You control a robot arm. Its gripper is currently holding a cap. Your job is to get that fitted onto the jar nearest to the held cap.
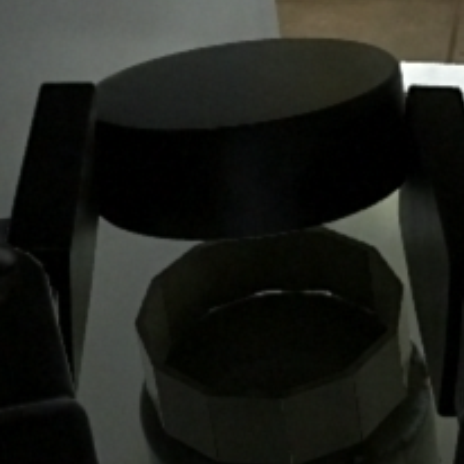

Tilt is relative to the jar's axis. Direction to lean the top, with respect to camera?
Toward the camera.

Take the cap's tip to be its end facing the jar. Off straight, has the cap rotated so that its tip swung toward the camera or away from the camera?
Toward the camera
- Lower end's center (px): (251,180)
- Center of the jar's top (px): (268,304)
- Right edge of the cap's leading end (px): (412,157)
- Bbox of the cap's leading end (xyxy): [93, 128, 413, 243]
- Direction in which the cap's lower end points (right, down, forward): [0.14, 0.98, 0.12]
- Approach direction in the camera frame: [0.15, 0.92, 0.35]
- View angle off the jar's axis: 52°
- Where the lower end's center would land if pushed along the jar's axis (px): (271,304)
